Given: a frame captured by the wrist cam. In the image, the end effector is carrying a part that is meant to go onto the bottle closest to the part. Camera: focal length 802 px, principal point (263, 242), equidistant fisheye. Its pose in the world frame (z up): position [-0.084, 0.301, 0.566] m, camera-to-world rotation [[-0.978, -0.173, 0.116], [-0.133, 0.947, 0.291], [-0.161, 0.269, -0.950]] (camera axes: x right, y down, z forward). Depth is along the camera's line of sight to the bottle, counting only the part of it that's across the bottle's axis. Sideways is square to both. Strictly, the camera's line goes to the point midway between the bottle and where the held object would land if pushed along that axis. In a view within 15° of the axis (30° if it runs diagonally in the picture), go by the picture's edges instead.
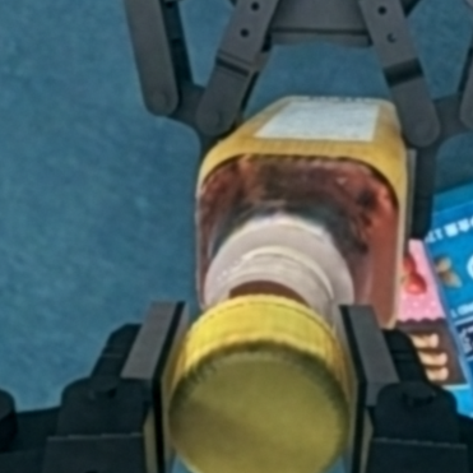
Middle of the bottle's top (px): (264, 330)
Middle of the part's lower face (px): (261, 368)
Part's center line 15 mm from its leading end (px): (259, 410)
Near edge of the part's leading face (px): (290, 297)
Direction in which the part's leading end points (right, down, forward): [0.01, -0.34, 0.94]
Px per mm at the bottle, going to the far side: 4.5
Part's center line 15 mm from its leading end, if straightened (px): (246, 404)
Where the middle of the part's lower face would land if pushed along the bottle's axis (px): (271, 341)
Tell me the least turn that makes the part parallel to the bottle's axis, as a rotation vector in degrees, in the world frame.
[3, 9, 0]
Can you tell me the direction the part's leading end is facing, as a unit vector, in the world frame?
[0.16, -0.05, -0.99]
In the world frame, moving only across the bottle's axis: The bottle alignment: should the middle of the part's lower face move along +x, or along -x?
+x
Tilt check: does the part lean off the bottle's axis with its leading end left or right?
Left
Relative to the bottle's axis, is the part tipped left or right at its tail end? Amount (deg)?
10° right
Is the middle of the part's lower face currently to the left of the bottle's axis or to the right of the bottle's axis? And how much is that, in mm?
2.2 mm right
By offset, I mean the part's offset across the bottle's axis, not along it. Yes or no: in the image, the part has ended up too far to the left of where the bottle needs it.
No
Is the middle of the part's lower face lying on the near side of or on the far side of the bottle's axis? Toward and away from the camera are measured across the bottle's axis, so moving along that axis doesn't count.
Far side
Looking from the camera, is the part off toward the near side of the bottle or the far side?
Far side
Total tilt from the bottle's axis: 10°
